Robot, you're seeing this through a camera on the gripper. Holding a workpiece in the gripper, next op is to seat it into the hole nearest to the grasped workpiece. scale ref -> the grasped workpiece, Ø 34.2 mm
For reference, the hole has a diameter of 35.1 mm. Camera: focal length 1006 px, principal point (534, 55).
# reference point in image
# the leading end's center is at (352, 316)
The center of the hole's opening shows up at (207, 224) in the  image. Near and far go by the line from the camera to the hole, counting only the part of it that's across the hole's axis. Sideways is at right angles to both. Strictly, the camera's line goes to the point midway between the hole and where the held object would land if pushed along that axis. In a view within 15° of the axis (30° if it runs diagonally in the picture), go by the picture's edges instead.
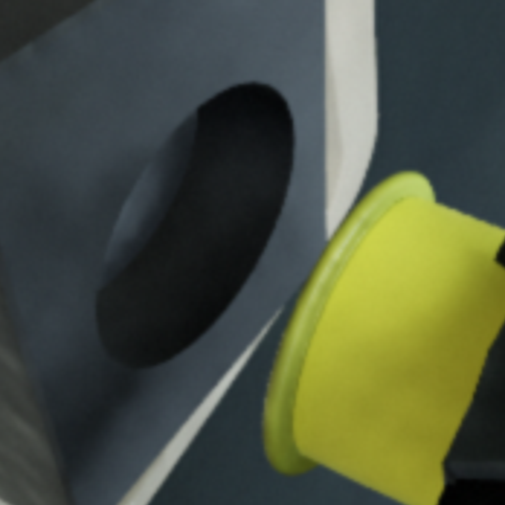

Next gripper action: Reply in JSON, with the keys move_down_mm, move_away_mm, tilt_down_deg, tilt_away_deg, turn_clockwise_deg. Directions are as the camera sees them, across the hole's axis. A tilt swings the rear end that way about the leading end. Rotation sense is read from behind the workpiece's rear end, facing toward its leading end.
{"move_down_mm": -2.6, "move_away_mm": 0.4, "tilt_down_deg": 1, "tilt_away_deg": 1, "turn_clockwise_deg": 0}

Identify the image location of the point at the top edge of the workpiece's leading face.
(416, 174)

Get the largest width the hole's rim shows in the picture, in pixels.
317

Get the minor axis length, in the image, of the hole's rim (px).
144

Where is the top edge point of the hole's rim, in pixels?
(278, 91)

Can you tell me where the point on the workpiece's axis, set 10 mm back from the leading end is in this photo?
(432, 351)

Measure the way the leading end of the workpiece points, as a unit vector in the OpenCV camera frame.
[-0.91, -0.31, 0.26]

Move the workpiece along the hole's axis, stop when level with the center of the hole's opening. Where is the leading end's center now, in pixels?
(194, 244)
